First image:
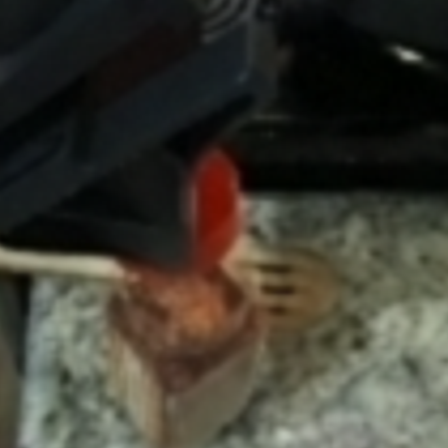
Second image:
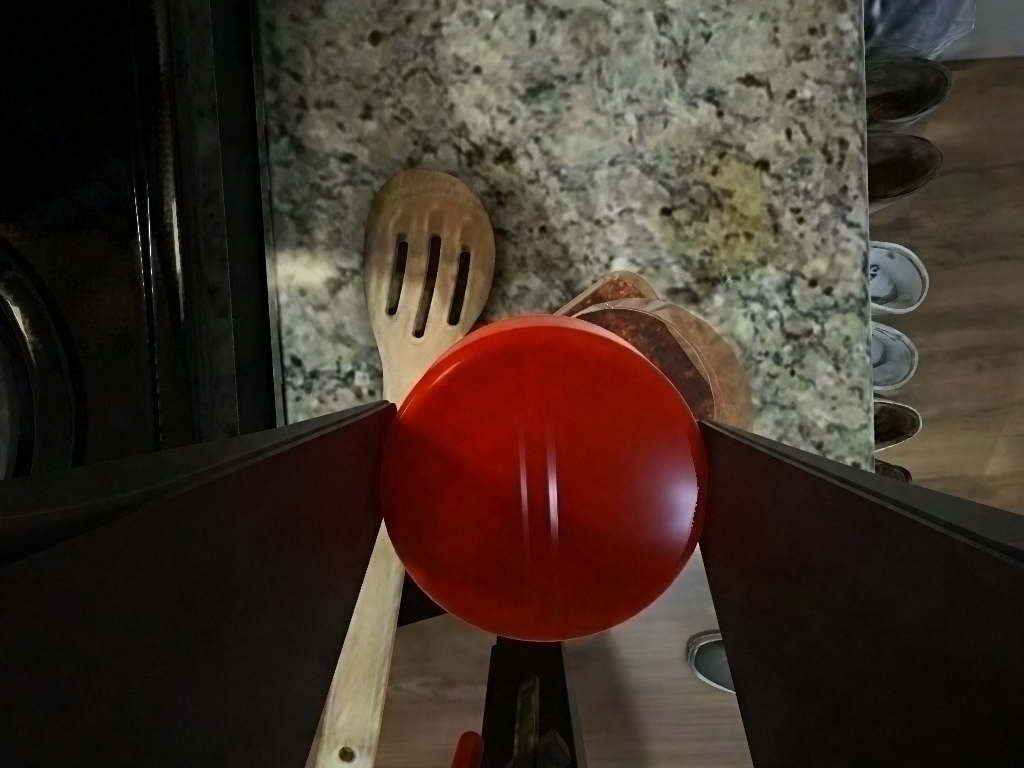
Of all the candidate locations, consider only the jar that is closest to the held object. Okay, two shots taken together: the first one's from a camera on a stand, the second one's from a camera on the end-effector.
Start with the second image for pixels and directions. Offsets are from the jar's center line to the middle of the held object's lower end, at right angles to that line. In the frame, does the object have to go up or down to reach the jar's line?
It has to go up in the frame.

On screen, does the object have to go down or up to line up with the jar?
Up

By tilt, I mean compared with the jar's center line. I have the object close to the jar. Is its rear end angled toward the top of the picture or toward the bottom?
Bottom

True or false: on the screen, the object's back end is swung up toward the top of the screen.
False

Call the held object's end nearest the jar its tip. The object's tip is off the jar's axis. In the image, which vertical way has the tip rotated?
Up

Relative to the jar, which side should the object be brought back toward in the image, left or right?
Right

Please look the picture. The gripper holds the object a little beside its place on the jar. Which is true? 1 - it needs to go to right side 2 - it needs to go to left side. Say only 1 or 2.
1

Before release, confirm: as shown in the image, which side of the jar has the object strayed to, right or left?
Left
